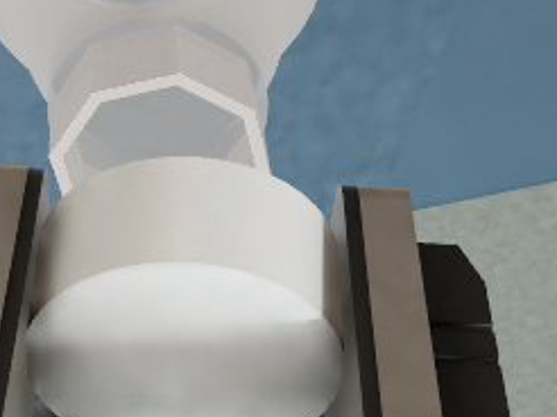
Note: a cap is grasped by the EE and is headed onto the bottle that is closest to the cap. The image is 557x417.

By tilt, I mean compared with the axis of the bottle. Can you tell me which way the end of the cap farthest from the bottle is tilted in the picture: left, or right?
Left

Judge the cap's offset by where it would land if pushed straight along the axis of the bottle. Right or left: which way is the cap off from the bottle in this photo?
It's off to the right.

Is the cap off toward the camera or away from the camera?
toward the camera

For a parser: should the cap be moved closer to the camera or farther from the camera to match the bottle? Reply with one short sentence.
It should be moved farther from the camera.

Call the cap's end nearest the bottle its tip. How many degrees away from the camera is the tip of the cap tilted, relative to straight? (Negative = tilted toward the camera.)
-9.9°

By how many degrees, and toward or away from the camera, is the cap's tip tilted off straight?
9.9 degrees, toward the camera.

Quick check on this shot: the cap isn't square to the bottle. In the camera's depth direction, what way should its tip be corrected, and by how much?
Away from the camera, 9.9°
